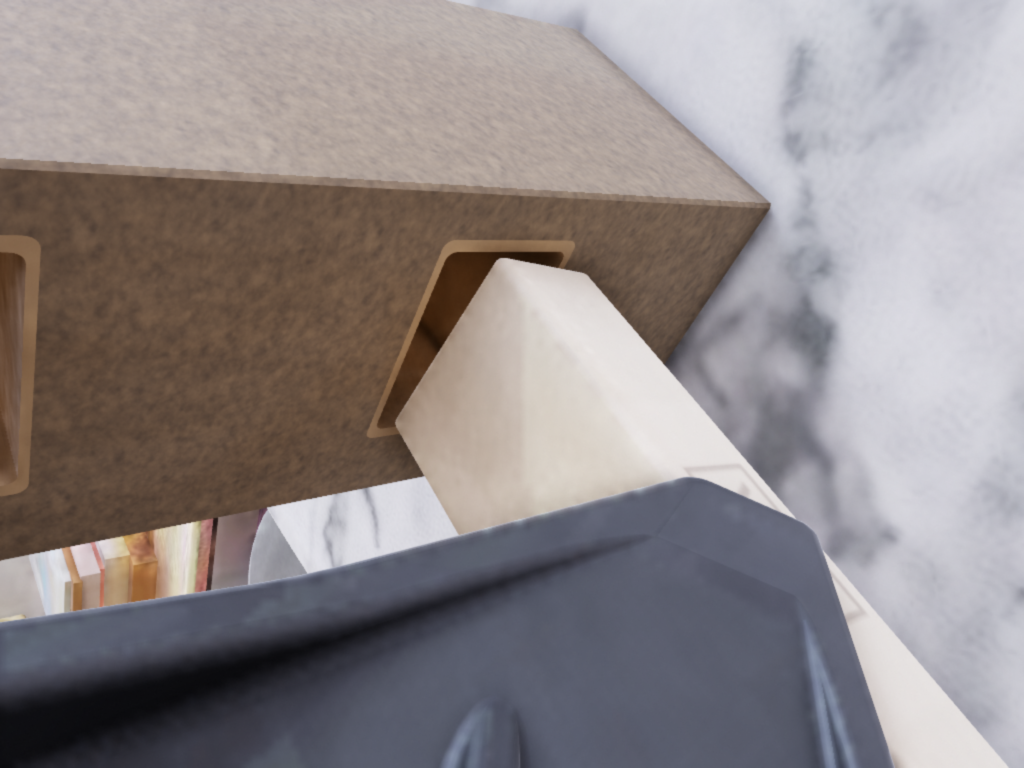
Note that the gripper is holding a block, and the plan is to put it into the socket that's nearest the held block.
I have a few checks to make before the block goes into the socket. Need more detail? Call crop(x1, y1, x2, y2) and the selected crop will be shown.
crop(280, 160, 700, 580)
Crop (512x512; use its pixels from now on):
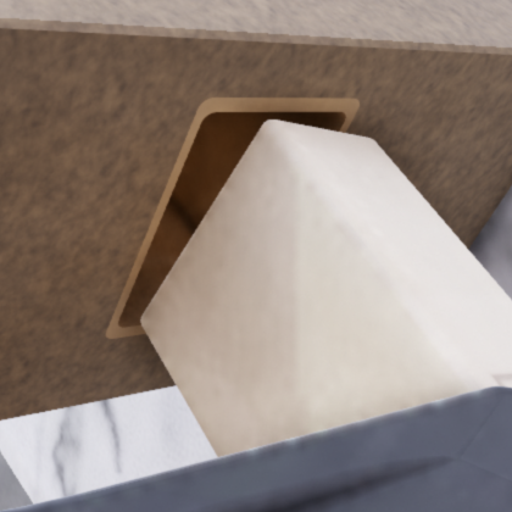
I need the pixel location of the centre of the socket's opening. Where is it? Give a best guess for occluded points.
(228, 223)
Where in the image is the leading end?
(252, 228)
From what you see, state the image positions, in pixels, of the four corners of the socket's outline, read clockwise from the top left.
(205, 111), (349, 111), (246, 309), (115, 328)
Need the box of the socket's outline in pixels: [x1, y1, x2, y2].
[115, 111, 349, 328]
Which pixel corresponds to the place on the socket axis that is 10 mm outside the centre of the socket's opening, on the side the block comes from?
(280, 298)
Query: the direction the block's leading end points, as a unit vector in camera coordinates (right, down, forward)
[-0.49, -0.69, 0.53]
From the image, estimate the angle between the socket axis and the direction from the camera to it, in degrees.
55
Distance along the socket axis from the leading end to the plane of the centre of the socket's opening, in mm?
2 mm
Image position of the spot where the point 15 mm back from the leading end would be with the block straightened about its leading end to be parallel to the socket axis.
(335, 345)
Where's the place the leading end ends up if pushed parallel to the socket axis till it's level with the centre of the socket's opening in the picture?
(241, 212)
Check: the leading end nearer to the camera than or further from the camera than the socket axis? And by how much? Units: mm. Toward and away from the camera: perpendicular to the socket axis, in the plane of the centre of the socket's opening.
0 mm
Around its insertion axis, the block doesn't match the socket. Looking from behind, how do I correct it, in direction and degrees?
Counter-clockwise by 10°
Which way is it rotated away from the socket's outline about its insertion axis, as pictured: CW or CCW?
CW
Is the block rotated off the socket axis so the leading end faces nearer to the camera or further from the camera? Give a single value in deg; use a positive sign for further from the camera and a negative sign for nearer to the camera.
1
